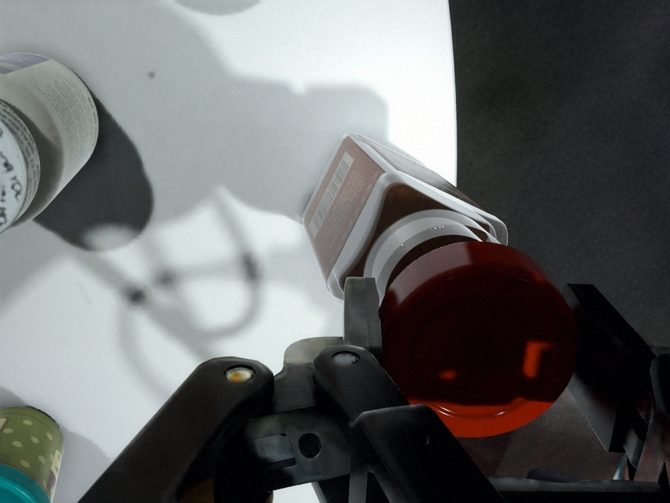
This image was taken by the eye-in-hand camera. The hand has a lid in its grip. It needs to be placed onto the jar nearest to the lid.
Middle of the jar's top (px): [446, 296]
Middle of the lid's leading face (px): [468, 327]
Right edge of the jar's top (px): [518, 292]
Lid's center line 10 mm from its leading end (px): [477, 348]
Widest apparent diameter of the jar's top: 149 px
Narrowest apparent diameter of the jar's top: 132 px
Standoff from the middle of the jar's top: 15.7 mm
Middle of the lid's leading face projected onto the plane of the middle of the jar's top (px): [449, 302]
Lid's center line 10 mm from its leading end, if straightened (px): [483, 346]

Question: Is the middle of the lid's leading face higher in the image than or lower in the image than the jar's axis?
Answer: Lower

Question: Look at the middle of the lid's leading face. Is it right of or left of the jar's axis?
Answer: Right

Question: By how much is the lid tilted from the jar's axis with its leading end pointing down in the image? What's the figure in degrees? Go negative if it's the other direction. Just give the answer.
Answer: -4

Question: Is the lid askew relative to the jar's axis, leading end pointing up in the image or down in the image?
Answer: Up

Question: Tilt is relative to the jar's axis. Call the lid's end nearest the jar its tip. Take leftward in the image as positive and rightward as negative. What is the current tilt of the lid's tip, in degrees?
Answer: -8°

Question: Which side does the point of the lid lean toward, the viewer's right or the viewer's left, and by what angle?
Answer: The viewer's right, 8°
